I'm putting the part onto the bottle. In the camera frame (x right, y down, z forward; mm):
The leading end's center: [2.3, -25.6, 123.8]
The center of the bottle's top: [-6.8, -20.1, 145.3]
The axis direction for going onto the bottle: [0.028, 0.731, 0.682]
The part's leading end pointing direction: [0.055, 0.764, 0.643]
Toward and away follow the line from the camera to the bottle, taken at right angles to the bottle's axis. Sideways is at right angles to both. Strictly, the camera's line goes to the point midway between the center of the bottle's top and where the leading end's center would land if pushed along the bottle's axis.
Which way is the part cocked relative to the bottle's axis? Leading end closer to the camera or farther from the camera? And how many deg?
3° closer
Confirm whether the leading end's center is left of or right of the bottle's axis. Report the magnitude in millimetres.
9 mm right
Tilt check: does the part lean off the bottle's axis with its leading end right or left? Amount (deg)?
1° right
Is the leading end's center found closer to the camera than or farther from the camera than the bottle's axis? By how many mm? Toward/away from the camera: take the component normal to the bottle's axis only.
12 mm closer
